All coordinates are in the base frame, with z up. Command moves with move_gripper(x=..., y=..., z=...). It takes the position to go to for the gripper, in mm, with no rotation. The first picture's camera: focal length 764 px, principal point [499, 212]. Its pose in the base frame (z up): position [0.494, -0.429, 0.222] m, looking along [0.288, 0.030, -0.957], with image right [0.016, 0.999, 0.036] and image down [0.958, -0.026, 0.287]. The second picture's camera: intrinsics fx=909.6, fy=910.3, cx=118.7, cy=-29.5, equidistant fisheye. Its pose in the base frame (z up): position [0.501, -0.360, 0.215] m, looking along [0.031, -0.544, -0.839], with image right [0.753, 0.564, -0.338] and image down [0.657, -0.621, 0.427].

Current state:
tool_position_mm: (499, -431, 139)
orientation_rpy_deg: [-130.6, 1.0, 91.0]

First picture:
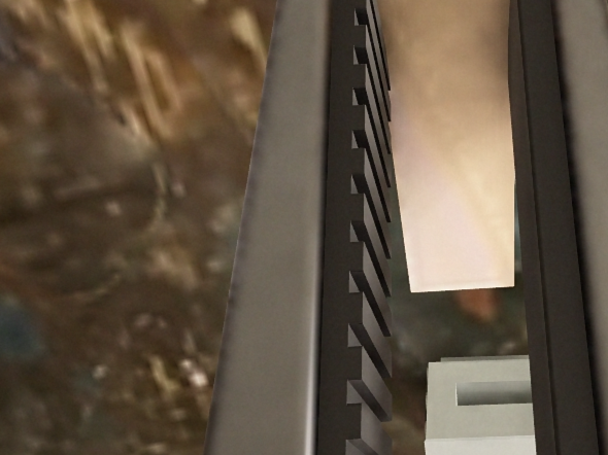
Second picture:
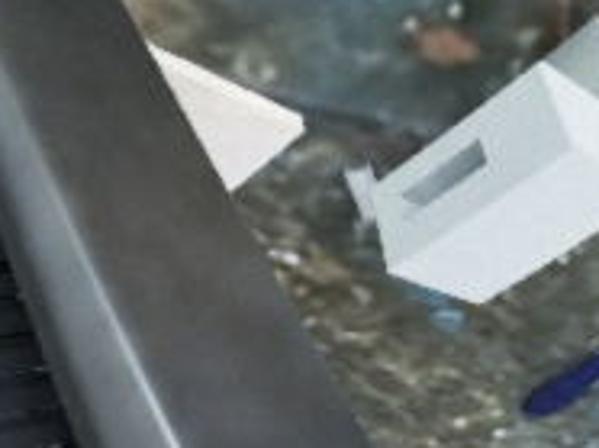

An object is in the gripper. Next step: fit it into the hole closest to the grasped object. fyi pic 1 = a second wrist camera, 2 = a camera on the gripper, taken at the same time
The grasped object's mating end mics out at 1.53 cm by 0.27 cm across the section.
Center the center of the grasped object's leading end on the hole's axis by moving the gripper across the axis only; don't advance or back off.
move_gripper(x=498, y=-424, z=136)
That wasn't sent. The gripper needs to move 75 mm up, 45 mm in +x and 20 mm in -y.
move_gripper(x=544, y=-451, z=214)
